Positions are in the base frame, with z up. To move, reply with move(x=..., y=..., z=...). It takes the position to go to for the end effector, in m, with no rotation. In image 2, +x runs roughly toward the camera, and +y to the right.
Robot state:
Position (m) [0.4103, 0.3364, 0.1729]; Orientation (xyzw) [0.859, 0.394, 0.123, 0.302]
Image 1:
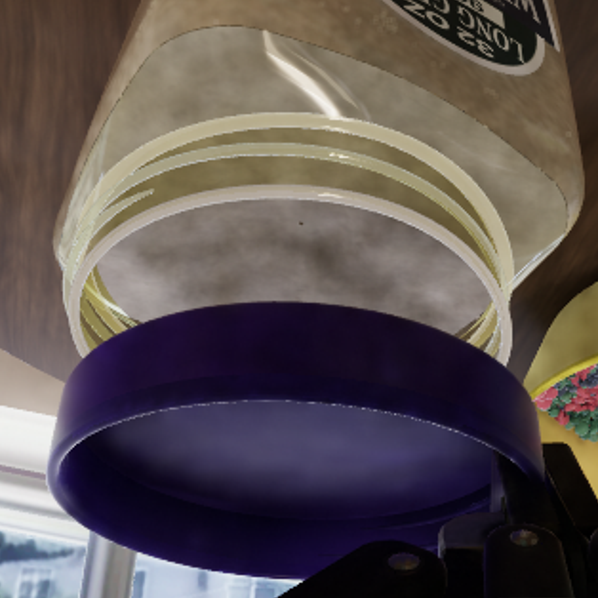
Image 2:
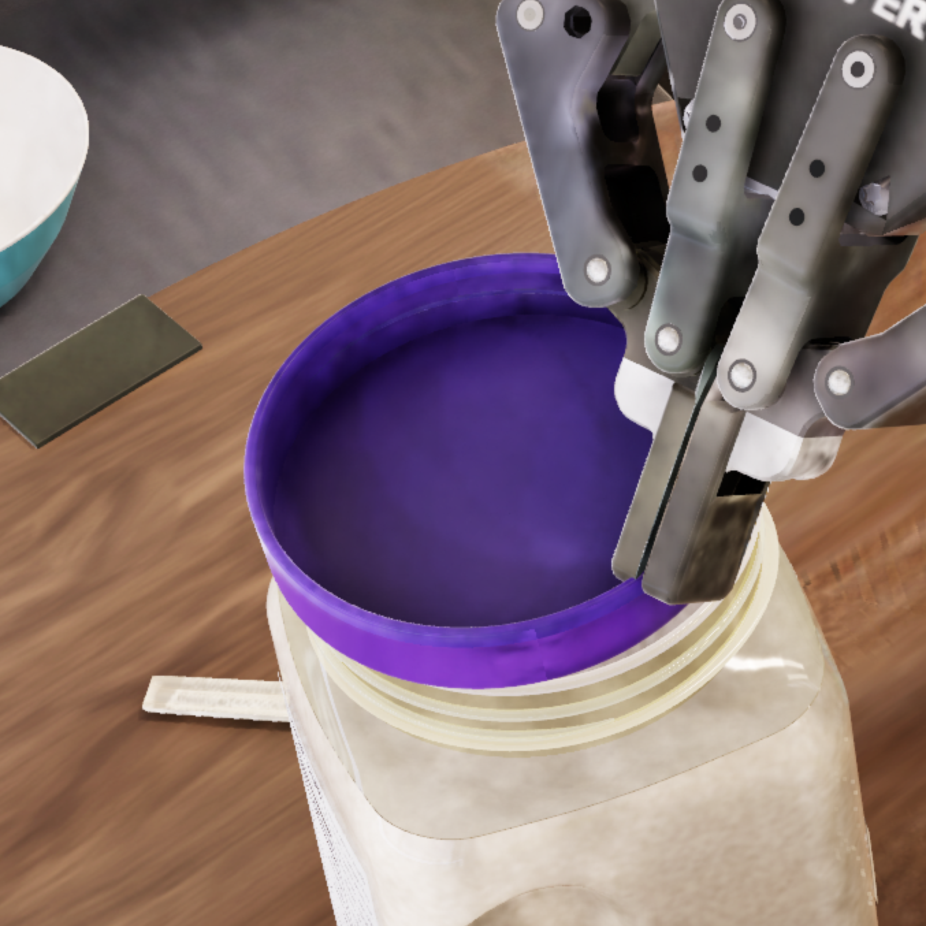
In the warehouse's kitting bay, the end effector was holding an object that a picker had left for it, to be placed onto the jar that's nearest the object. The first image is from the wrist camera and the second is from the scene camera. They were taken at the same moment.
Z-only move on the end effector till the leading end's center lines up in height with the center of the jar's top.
move(x=0.4103, y=0.3364, z=0.1591)
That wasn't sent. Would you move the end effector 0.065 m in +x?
move(x=0.4753, y=0.3364, z=0.1729)
